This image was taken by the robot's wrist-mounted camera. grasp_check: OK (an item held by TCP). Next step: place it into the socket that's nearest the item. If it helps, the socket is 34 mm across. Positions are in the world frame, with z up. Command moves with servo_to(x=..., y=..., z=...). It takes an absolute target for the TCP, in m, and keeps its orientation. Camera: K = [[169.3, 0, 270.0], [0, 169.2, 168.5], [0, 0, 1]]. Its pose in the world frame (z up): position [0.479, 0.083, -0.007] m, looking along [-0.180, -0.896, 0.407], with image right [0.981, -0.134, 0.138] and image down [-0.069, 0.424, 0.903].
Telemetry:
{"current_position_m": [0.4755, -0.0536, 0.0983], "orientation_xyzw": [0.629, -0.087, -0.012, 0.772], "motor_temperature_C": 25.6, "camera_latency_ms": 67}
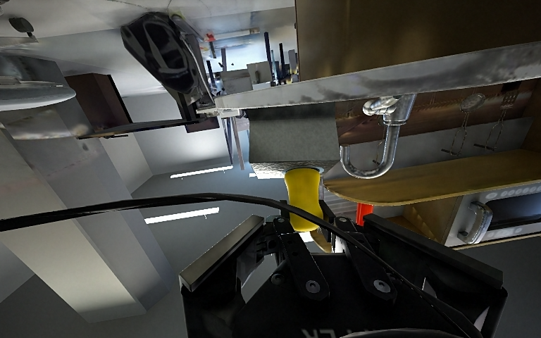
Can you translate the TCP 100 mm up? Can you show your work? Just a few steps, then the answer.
Now at [0.4755, -0.0536, 0.0983]
Move by [0.0000, 0.0000, 0.1000]
x: 0.4755 + 0.0000 = 0.4755
y: -0.0536 + 0.0000 = -0.0536
z: 0.0983 + 0.1000 = 0.1983
Answer: servo_to(x=0.4755, y=-0.0536, z=0.1983)
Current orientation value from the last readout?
[0.629, -0.087, -0.012, 0.772]
